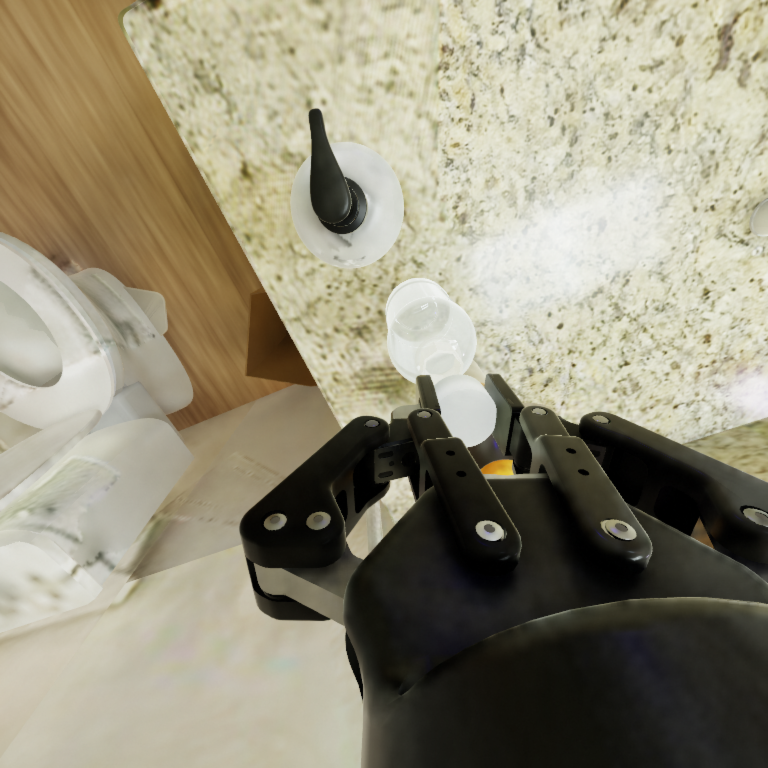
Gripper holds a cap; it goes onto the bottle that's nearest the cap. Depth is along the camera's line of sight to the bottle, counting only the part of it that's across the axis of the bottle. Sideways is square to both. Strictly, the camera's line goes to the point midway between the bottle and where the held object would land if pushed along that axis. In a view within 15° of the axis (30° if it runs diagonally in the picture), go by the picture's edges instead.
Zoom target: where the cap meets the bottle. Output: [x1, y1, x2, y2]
[370, 330, 500, 460]
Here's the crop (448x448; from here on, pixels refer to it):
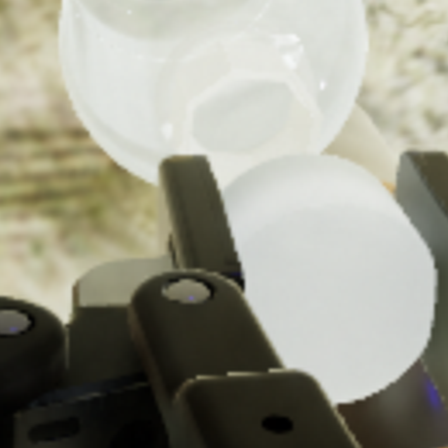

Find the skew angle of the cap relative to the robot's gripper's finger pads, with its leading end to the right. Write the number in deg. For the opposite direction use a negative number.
0

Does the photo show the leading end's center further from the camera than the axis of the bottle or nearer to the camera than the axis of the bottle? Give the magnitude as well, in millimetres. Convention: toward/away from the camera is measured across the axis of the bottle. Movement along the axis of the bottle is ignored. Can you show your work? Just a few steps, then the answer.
Leading end at (299, 251), bottle at (250, 136)
Gap along the axis ≈ 32.7 mm
Pushed straight on, it lands at (260, 159)
Its miss has a component of 25.1 px further from the camera
Scale that way ≈ 5.61 px/mm
Offset = 25.1 / 5.61 = 4.5 mm
Final answer: 4.5 mm further

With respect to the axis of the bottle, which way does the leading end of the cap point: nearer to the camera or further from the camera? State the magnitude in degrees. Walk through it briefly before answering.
Leading end at (299, 251)
10 mm back along its center line: (314, 281)
If it were straight, that would be at (314, 286)
The difference has a component of 4.9 px nearer to the camera
At about 6.62 px/mm, that's 4.9 / 6.62 = 0.7 mm
Its back end leans asin(0.7 / 10) = 4° that way, so its leading end points further from the camera
Final answer: 4 degrees further

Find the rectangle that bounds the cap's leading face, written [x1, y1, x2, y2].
[195, 152, 404, 345]

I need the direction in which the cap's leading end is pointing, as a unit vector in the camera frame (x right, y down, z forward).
[0.00, -0.34, 0.94]

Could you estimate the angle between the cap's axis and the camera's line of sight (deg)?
25
